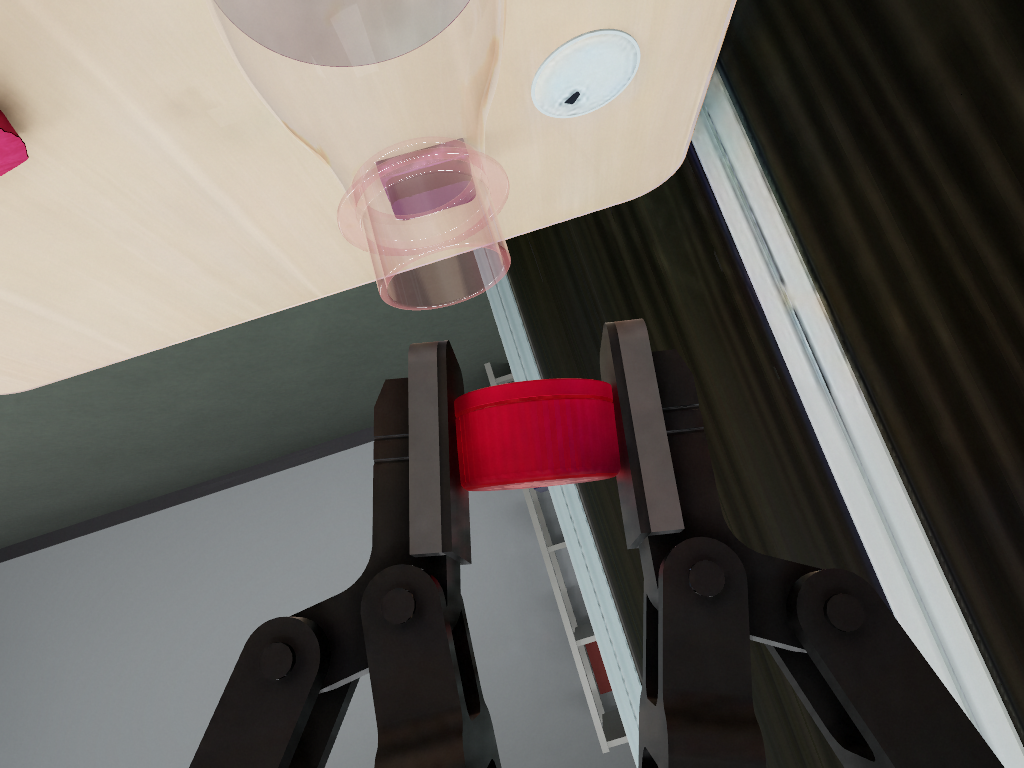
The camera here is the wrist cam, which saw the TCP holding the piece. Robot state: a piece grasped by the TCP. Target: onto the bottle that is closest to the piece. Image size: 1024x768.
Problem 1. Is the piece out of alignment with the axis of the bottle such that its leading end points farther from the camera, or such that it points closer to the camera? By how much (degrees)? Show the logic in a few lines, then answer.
If it were straight, the piece would be seen about 77° from end-on
It's seen about 80° from end-on
Its tail end leans 80 - 77 = 3° farther from the camera, so its leading end points closer to the camera
So: Closer, 3°
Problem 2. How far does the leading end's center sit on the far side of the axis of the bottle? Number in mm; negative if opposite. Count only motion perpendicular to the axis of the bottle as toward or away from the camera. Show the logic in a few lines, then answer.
Leading end at [532, 395], bottle at [446, 279]
Gap along the axis ≈ 24.0 mm
Pushed straight on, it lands at [495, 281]
Its miss has a component of 15.7 px farther from the camera
Scale that way ≈ 2.21 px/mm
Offset = 15.7 / 2.21 = 7.1 mm
So: 7.1
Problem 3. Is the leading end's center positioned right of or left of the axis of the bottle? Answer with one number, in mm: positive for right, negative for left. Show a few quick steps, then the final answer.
Leading end at [532, 395], bottle at [446, 279]
Gap along the axis ≈ 24.0 mm
Pushed straight on, it lands at [495, 281]
Its miss has a component of 46.6 px right
Scale that way ≈ 5.3 px/mm
Offset = 46.6 / 5.3 = 8.8 mm
So: 8.8
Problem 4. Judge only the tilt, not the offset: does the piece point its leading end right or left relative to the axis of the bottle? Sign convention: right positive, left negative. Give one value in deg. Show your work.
Leading end at [532, 395]
10 mm back along its center line: [538, 449]
If it were straight, that would be at [549, 447]
The difference has a component of 11.3 px left
At about 5.52 px/mm, that's 11.3 / 5.52 = 2.0 mm
Its tail end leans asin(2.0 / 10) = 12° that way, so its leading end points right
So: 12
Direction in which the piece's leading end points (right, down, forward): [-0.09, -0.98, 0.20]
